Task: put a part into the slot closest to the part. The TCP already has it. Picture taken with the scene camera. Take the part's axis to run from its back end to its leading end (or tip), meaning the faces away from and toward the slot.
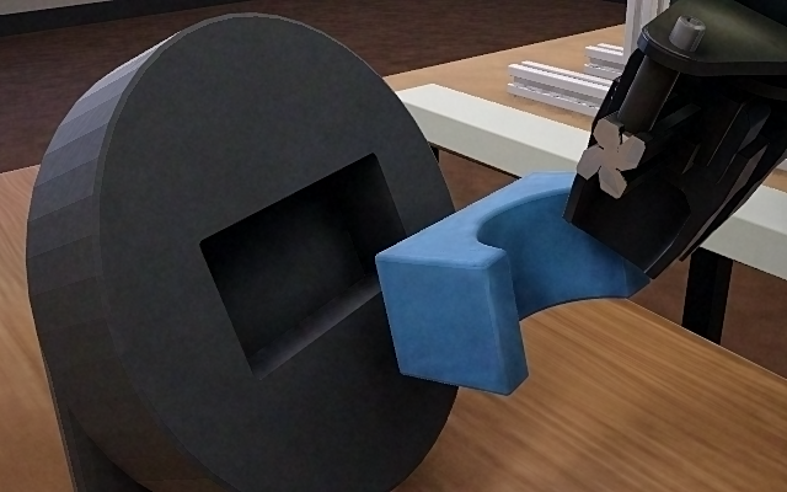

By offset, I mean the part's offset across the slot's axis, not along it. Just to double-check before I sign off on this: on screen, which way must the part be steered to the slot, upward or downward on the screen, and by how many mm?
Upward, 10.8 mm
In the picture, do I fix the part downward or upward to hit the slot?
Fix it upward in the picture.
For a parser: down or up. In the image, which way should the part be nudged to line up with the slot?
up
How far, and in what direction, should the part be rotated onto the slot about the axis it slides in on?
2 degrees counterclockwise
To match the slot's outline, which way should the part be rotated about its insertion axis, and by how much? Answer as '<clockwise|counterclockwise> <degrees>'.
counterclockwise 2
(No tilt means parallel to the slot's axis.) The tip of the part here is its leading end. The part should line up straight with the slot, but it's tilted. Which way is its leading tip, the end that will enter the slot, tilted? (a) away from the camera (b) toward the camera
a
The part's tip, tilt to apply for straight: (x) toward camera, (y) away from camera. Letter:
x
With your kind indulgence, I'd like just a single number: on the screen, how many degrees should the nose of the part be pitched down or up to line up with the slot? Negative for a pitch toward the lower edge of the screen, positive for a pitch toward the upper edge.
-12°
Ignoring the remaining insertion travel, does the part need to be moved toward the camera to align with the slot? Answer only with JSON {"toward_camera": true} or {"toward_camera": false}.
{"toward_camera": true}
